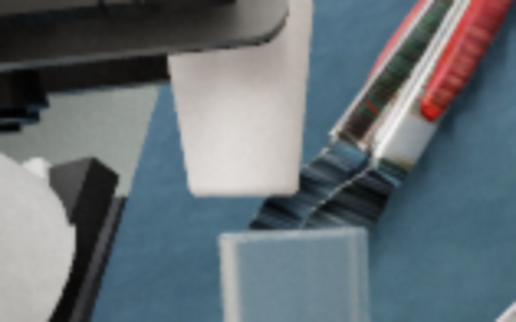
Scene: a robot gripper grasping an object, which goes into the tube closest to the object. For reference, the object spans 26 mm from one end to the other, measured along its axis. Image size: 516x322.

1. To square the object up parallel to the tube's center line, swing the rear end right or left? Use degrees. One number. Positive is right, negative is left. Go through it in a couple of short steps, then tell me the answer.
Leading end at (244, 194)
10 mm back along its center line: (241, 121)
If it were straight, that would be at (240, 121)
The difference has a component of 1.3 px right
At about 7.21 px/mm, that's 1.3 / 7.21 = 0.2 mm
Its rear end leans asin(0.2 / 10) = 1° that way, so its leading end points left
Answer: -1
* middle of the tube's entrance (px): (292, 230)
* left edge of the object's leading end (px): (189, 195)
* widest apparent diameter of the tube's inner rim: 131 px
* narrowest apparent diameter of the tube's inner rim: 2 px
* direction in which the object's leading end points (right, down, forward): [0.02, 0.98, 0.20]
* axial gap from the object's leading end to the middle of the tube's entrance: 5.2 mm
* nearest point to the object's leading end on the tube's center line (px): (290, 193)
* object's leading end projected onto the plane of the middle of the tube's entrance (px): (246, 232)
